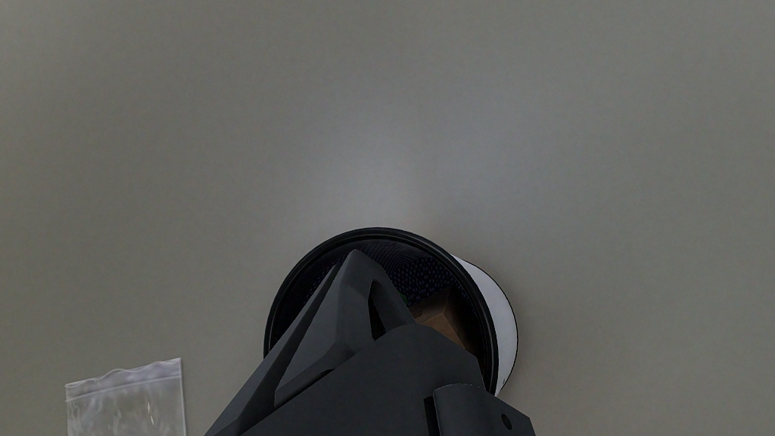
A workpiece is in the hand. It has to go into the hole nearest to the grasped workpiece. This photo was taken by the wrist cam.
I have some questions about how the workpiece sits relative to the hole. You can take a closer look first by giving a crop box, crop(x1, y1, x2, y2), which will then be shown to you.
crop(350, 260, 450, 360)
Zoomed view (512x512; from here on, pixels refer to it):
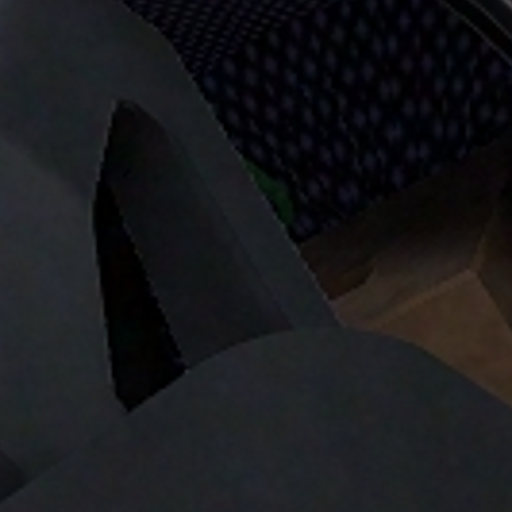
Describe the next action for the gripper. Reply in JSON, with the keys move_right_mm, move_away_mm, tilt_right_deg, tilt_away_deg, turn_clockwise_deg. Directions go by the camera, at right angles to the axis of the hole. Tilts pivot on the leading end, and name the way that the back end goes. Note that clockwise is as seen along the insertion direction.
{"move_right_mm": -0.5, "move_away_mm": 4.0, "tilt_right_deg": 16, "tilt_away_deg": 18, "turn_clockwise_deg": -11}
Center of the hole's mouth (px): (312, 301)
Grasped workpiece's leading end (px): (278, 235)
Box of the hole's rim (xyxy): [242, 255, 381, 347]
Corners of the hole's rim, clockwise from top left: (259, 318), (381, 255), (367, 282), (242, 347)
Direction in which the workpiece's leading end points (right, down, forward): [0.70, 0.63, 0.34]
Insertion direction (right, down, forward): [0.54, 0.84, 0.03]
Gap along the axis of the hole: 6.5 mm
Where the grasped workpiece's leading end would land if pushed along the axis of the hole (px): (324, 308)
